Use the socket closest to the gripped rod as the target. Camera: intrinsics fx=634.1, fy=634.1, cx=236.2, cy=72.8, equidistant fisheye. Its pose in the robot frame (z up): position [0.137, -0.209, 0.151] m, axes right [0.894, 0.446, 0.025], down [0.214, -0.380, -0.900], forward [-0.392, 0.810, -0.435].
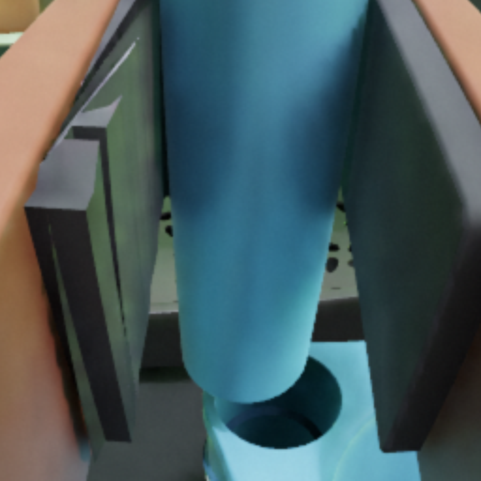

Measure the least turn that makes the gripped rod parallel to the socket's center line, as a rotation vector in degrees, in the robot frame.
[-2, -1, 0]
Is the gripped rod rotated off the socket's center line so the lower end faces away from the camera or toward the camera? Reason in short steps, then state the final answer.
If it were straight, the gripped rod would be seen about 39° from end-on
It's seen about 36° from end-on
Its tail end leans 39 - 36 = 3° toward the camera, so its lower end points away from the camera
=> Away
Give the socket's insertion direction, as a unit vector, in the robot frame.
[0.00, 0.00, -1.00]
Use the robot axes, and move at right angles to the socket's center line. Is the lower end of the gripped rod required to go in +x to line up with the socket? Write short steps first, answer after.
Move right ≈ 5.6 mm, along [0.93, 0.36, 0.00]
Move away from the camera ≈ 0.3 mm, along [-0.36, 0.93, 0.00]
x: 5.6 × 0.93 + 0.3 × -0.36 = 5.1 mm
=> Yes
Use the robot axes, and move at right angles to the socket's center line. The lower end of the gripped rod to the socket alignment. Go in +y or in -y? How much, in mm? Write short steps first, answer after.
Move right ≈ 5.6 mm, along [0.93, 0.36, 0.00]
Move away from the camera ≈ 0.3 mm, along [-0.36, 0.93, 0.00]
y: 5.6 × 0.36 + 0.3 × 0.93 = 2.3 mm
=> +y, 2.3 mm
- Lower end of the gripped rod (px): (244, 356)
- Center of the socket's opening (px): (278, 395)
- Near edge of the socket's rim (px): (274, 448)
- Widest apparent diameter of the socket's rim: 126 px
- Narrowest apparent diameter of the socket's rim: 99 px
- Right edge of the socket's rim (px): (341, 398)
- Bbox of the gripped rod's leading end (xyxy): [182, 310, 305, 407]
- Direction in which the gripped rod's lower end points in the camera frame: [-0.03, 0.88, 0.47]
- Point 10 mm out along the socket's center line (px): (283, 356)
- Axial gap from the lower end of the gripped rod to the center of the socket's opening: 9.7 mm
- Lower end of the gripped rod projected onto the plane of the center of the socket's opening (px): (242, 394)
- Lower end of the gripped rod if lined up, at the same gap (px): (283, 357)
